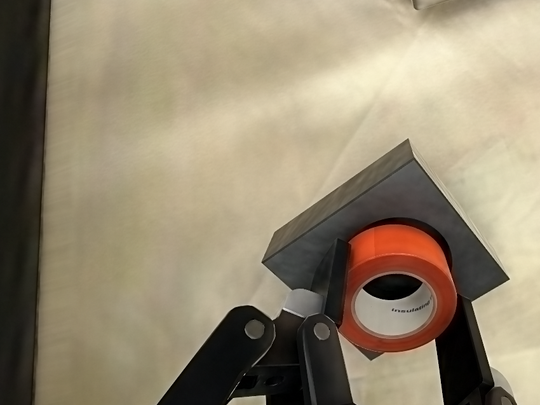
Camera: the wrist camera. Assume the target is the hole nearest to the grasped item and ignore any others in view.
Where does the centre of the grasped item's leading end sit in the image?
(391, 272)
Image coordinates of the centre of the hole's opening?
(396, 266)
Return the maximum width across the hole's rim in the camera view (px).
113
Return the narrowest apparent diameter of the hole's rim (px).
91
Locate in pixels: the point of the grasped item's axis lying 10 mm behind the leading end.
(392, 288)
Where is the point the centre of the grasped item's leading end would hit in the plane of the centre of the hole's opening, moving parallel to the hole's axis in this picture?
(390, 266)
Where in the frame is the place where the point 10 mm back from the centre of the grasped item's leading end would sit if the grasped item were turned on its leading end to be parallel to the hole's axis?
(392, 289)
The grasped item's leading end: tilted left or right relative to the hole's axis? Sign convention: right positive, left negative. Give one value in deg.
-1
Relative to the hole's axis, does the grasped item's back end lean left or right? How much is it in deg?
1 degree right
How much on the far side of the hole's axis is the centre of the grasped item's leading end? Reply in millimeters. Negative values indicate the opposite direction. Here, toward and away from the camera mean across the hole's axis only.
0
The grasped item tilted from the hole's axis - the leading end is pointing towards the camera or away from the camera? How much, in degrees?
0 degrees
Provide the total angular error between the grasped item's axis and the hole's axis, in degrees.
1
